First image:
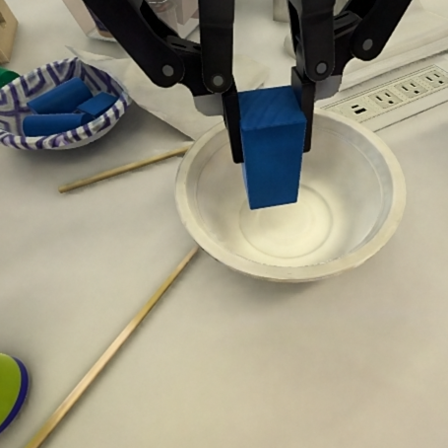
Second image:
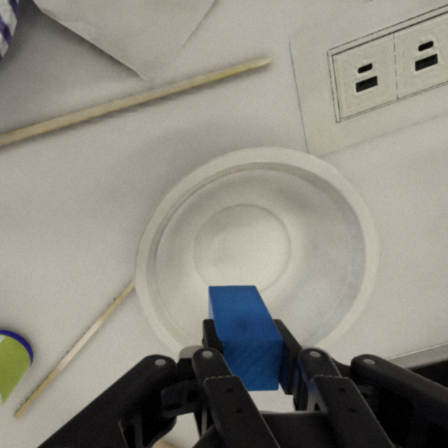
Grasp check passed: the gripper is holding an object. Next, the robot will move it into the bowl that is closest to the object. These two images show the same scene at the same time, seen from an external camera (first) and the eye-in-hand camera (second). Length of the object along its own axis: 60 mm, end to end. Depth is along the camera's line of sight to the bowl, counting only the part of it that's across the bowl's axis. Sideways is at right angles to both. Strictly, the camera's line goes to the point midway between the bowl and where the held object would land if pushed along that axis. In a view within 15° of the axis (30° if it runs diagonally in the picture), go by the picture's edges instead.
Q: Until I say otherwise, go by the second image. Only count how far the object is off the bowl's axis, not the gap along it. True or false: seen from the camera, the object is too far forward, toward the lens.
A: False
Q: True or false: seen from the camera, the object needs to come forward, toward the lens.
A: True
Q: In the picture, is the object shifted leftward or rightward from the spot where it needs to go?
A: It's shifted leftward.
